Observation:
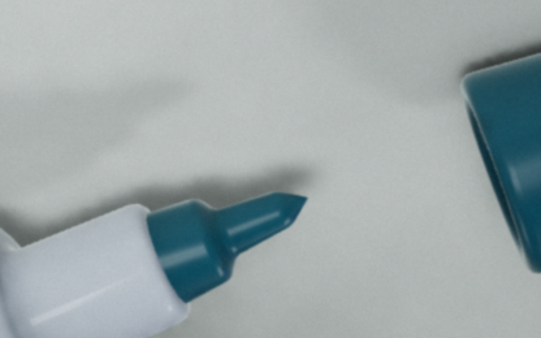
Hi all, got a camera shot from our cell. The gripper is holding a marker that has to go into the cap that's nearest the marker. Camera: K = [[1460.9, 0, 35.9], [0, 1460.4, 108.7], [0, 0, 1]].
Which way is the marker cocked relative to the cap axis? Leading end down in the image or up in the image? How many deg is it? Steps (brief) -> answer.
Leading end at [308, 197]
20 mm back along its center line: [77, 296]
If it were straight, that would be at [69, 275]
The difference has a component of 22.6 px down in the image
At about 12.56 px/mm, that's 22.6 / 12.56 = 1.8 mm
Its tail end leans asin(1.8 / 20) = 5° that way, so its leading end points up in the image
Final answer: 5 degrees up

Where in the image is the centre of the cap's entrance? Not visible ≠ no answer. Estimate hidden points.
[493, 176]

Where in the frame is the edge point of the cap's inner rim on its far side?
[489, 176]

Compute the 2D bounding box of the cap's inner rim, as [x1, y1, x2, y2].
[467, 104, 519, 248]

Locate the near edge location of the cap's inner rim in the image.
[497, 175]

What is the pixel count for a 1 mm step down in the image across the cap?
13.2

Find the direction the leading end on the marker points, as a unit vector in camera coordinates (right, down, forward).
[0.89, -0.41, -0.21]

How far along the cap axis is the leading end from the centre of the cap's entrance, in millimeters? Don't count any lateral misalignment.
13.6 mm

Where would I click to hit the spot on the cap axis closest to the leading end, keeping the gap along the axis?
[321, 230]

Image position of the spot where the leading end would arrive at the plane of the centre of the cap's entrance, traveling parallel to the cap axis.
[481, 141]
